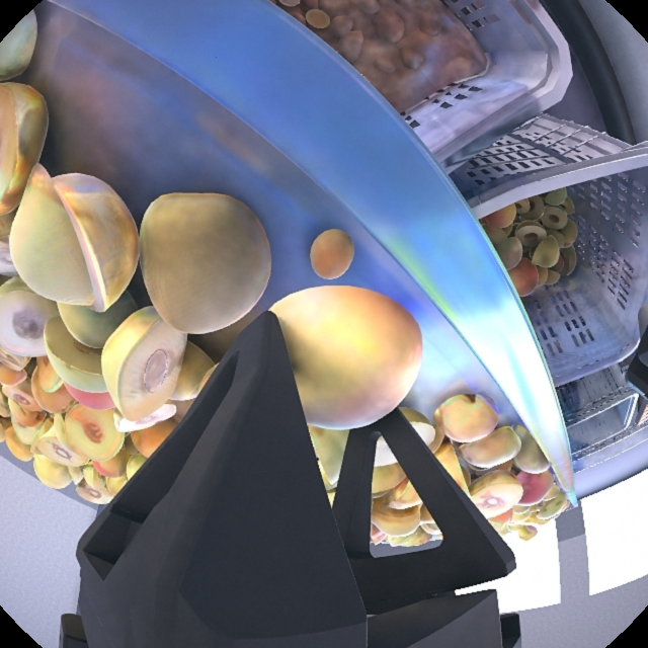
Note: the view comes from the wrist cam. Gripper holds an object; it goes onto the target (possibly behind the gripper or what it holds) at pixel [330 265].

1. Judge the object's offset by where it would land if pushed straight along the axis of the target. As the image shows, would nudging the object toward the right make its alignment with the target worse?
Yes
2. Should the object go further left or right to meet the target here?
left
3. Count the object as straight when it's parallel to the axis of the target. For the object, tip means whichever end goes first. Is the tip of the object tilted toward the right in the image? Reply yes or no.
no
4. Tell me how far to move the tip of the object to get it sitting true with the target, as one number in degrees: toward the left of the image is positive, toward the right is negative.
-2.2°
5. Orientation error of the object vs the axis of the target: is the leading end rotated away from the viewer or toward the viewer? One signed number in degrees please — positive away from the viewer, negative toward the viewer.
1.2
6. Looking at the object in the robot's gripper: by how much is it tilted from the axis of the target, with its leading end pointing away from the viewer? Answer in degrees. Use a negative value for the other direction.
1.2
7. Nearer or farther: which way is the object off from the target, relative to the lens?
Farther
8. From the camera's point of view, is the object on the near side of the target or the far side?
The far side.
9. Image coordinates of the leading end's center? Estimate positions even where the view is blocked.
(338, 350)
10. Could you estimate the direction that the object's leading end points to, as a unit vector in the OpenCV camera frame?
[0.05, -0.71, 0.70]
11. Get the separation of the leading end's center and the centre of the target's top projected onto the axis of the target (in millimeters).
34.1 mm
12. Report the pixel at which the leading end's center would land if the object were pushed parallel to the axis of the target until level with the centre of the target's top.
(342, 286)
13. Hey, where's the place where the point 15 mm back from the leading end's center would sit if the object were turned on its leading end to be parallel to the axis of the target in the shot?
(335, 389)
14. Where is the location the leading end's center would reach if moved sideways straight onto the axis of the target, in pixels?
(323, 328)
